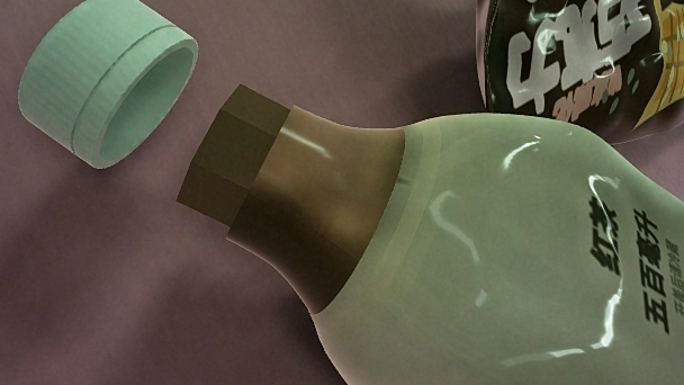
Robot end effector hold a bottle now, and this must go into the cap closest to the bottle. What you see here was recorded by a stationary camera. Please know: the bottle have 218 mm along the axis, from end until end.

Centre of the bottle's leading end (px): (210, 144)
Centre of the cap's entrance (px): (149, 104)
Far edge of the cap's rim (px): (164, 114)
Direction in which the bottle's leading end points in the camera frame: [-0.88, -0.45, -0.11]
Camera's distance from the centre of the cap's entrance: 10.2 cm
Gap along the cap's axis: 15 mm
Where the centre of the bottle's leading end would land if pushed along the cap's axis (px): (145, 98)
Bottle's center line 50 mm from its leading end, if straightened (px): (421, 292)
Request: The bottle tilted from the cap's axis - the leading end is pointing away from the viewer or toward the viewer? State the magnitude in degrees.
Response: Toward, 1 degree
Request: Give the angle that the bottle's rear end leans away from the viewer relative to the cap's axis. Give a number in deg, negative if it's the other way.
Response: 1
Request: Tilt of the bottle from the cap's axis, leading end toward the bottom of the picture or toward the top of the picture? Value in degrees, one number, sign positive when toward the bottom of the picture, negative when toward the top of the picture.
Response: 9
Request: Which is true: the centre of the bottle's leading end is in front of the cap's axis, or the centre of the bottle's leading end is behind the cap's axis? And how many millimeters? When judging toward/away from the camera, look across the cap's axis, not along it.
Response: In front, 5 mm
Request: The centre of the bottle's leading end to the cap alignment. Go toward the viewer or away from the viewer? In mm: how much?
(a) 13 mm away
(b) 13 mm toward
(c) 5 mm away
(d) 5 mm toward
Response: c
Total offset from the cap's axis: 5 mm
